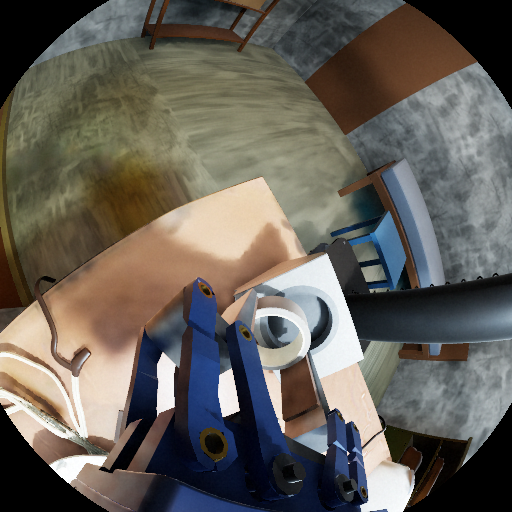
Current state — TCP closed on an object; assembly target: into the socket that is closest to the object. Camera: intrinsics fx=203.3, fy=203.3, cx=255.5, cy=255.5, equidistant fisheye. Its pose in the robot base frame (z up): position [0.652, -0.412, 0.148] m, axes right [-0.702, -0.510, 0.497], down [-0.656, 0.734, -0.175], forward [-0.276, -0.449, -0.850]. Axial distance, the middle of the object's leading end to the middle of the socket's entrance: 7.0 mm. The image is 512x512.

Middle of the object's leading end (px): (272, 327)
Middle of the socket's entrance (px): (300, 324)
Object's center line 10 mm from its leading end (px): (272, 335)
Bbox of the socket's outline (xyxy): [266, 292, 332, 352]
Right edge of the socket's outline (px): (332, 319)
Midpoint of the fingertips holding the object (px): (270, 330)
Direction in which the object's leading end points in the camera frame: [0.10, -0.18, 0.98]
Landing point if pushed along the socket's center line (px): (272, 323)
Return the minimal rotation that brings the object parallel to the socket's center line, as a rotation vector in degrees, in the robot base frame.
[4, 3, -4]
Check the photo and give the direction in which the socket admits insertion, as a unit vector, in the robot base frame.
[-0.30, -0.55, -0.78]
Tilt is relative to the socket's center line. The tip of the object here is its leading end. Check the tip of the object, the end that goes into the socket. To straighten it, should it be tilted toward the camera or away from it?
Away from it
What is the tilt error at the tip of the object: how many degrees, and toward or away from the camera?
6° toward the camera
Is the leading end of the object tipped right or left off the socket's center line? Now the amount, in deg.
1° right
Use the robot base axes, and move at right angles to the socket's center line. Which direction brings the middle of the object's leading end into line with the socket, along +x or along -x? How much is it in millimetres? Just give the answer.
14 mm -x
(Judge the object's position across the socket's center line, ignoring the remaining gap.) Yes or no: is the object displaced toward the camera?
Yes
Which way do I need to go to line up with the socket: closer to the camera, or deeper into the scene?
Deeper into the scene.
